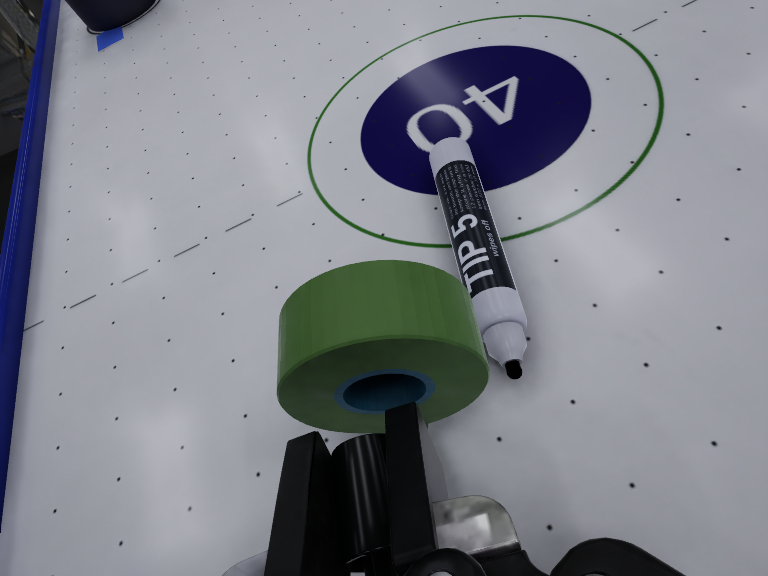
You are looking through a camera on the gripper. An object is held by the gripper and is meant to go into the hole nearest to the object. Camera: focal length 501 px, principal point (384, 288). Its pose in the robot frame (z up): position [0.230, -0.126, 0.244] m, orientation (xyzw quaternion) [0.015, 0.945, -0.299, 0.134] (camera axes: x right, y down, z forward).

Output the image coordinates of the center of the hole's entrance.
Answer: (384, 393)
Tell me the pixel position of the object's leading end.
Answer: (366, 448)
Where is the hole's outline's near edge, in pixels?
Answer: (383, 374)
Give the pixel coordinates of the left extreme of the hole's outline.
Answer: (343, 397)
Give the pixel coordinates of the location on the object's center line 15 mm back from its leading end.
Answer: (378, 517)
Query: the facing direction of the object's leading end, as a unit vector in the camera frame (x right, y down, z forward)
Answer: [-0.19, -0.75, 0.63]
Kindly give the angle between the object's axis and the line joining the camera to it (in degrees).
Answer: 68
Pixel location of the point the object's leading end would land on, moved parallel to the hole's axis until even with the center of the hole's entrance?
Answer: (362, 395)
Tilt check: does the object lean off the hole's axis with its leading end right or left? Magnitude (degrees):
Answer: 5° left
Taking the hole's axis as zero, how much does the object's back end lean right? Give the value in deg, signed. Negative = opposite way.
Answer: 5
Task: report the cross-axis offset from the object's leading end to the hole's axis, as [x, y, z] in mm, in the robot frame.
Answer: [-5.2, -0.8, -1.5]
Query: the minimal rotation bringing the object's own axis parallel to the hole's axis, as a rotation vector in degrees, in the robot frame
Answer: [-1, 0, -6]
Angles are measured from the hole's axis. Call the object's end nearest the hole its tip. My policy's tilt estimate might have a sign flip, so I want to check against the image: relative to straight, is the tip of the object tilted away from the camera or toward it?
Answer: The tip is tilted away from the camera.
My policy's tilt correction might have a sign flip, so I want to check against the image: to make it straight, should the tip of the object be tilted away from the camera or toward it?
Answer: The tip should be tilted toward the camera.
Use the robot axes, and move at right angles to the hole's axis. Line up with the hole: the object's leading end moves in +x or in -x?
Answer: -x
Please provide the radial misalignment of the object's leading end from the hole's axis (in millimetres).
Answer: 5.5
